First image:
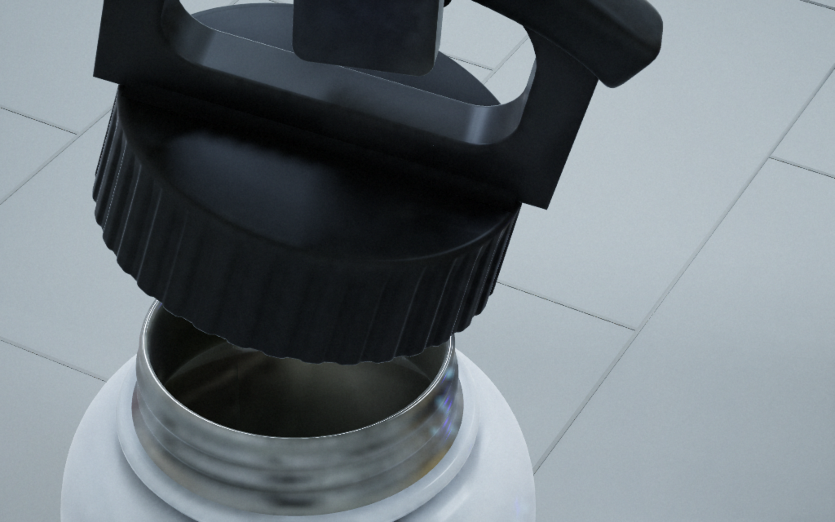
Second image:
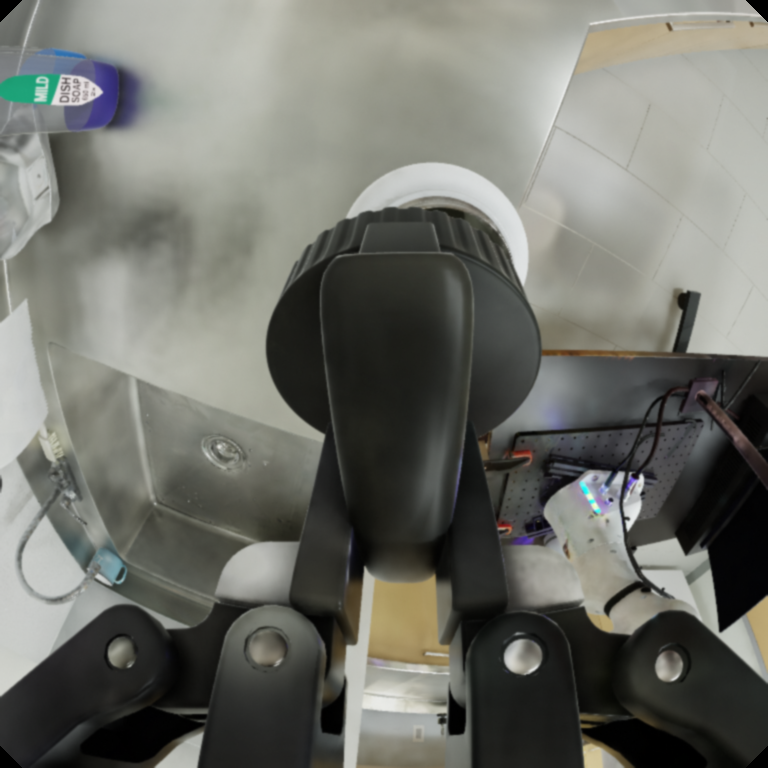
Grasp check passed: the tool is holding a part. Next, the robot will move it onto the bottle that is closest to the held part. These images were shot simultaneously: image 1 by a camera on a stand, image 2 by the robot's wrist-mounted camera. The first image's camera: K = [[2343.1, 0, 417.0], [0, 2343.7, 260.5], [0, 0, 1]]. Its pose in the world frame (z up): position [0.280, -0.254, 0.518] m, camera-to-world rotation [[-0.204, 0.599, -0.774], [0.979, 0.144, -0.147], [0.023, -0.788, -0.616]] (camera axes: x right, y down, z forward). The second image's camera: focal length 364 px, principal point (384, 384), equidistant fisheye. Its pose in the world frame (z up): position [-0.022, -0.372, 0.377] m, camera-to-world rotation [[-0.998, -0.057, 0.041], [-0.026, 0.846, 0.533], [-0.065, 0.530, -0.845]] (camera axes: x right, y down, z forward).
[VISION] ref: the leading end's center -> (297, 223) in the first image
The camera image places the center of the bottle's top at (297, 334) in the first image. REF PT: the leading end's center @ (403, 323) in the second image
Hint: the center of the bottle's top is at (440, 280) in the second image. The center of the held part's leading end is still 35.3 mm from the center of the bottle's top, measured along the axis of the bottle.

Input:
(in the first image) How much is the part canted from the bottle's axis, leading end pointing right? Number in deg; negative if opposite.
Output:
-13

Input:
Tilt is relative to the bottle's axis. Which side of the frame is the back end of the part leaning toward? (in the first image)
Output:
Right

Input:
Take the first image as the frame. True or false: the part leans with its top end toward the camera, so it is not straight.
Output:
True

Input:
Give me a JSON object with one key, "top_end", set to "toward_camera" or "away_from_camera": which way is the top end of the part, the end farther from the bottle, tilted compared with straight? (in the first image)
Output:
{"top_end": "toward_camera"}

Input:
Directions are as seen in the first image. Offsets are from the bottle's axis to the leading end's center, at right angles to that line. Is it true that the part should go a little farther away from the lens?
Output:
Yes

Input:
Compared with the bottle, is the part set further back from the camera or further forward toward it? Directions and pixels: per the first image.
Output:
Further forward
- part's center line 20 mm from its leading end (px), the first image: (323, 129)
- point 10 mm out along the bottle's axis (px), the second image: (442, 288)
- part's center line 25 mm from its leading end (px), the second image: (402, 385)
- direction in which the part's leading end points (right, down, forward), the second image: [0.05, -0.71, 0.71]
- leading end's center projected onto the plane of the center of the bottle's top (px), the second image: (405, 287)
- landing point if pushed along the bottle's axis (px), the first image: (299, 383)
